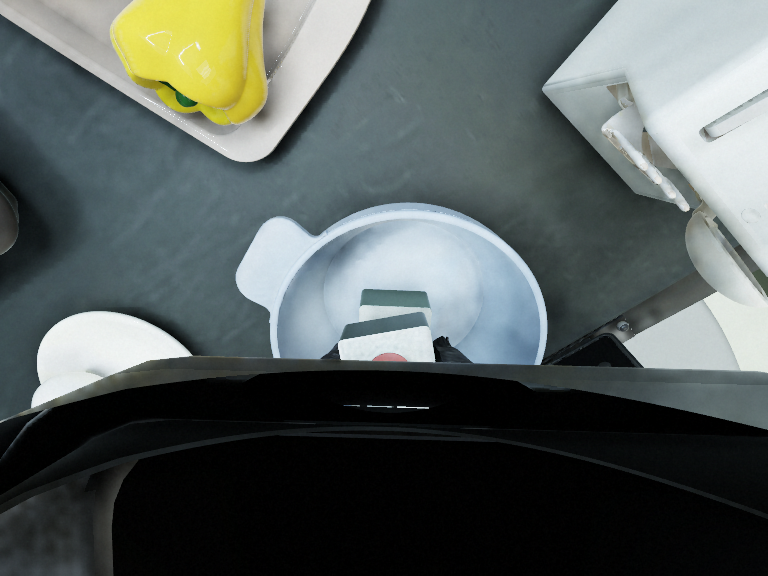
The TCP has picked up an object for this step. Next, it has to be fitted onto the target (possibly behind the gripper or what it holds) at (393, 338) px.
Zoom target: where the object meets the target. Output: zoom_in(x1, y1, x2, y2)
zoom_in(290, 230, 470, 410)
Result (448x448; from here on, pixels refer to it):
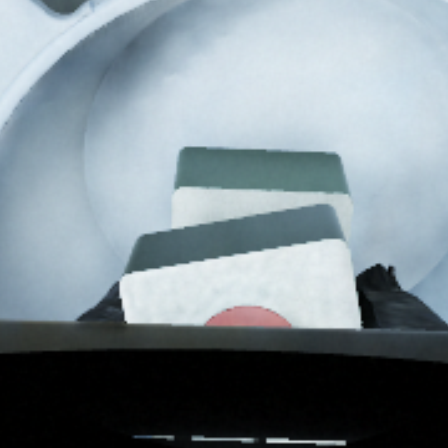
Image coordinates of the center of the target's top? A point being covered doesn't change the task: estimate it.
(258, 269)
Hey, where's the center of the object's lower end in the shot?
(250, 308)
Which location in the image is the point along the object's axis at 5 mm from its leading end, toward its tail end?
(250, 318)
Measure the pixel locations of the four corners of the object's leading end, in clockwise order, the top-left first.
(132, 234), (334, 199), (364, 379), (170, 411)
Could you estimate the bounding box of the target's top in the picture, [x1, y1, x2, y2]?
[168, 187, 355, 345]
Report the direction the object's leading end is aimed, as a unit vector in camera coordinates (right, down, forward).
[0.01, -0.21, 0.98]
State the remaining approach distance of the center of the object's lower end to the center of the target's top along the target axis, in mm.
20.3 mm
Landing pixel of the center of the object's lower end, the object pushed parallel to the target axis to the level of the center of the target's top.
(248, 254)
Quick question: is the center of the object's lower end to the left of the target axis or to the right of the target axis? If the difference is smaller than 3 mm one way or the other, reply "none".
none
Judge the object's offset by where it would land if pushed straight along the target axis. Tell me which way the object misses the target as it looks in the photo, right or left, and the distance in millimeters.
Left, 2.0 millimeters
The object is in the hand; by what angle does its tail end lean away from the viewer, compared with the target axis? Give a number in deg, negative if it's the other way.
-11
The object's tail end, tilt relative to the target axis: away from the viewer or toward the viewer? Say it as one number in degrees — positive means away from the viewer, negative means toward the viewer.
-11
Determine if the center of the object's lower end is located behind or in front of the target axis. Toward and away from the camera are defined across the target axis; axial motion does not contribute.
In front
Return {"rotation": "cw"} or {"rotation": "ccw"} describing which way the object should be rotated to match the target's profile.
{"rotation": "cw"}
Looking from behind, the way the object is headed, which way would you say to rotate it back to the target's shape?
Clockwise.
